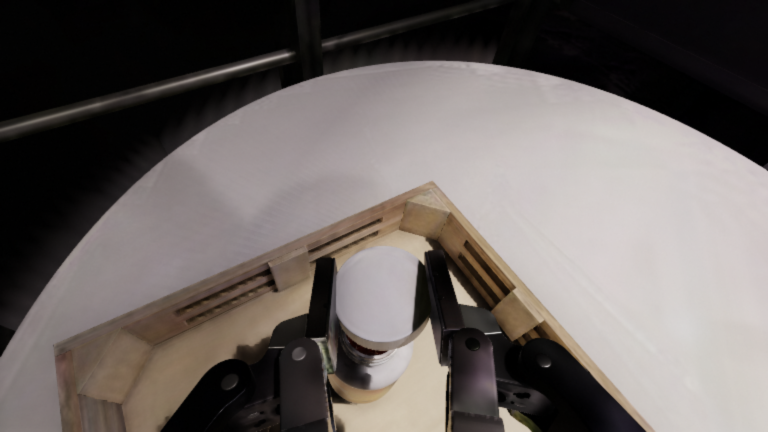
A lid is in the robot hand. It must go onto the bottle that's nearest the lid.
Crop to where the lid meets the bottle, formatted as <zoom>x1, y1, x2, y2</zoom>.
<zoom>260, 202, 490, 432</zoom>
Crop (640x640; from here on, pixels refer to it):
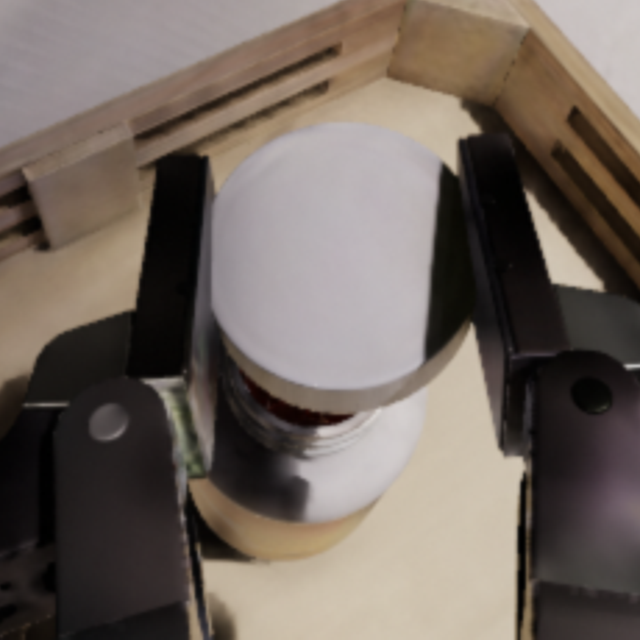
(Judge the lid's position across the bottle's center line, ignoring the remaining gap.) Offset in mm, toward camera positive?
6.5 mm
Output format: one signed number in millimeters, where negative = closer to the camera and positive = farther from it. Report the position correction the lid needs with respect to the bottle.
6.5
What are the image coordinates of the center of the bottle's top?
(313, 345)
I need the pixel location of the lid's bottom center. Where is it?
(343, 274)
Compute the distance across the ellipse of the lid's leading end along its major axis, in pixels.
268
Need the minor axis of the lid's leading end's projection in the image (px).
257
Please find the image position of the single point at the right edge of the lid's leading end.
(475, 306)
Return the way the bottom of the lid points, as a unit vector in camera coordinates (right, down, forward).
[0.03, 0.58, 0.81]
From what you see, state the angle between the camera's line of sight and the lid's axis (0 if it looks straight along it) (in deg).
21
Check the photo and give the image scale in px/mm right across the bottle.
5.0
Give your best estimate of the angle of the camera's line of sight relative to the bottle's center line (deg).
18
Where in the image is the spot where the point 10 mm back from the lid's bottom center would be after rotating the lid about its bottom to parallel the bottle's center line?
(351, 247)
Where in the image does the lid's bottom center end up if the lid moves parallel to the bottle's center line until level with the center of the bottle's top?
(312, 379)
